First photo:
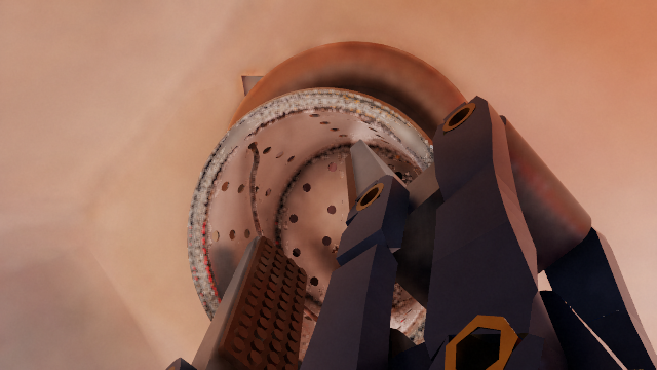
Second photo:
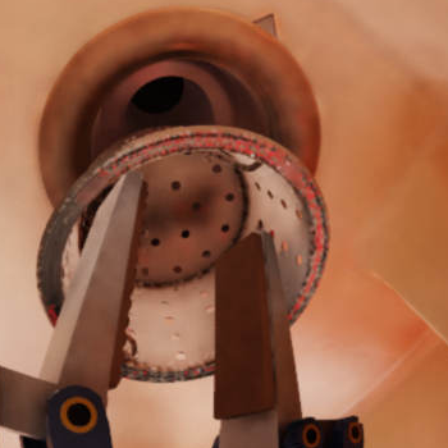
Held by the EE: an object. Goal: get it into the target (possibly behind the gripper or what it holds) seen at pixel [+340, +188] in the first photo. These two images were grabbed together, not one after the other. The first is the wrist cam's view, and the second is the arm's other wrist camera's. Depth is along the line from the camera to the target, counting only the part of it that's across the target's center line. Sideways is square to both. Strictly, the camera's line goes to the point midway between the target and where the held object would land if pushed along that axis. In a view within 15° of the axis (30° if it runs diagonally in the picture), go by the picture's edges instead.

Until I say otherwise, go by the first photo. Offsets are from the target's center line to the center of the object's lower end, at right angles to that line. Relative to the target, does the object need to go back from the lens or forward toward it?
Back from the lens, 4.5 mm.
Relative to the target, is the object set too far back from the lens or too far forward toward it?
Too far forward toward the lens, 4.5 mm.
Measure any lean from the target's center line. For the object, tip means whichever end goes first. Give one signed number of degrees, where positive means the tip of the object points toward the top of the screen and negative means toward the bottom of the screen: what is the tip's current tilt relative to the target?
-7.0
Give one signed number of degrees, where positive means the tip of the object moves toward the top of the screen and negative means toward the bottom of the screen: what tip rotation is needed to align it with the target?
7.0
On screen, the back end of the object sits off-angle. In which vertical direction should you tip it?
Down
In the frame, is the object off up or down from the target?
down
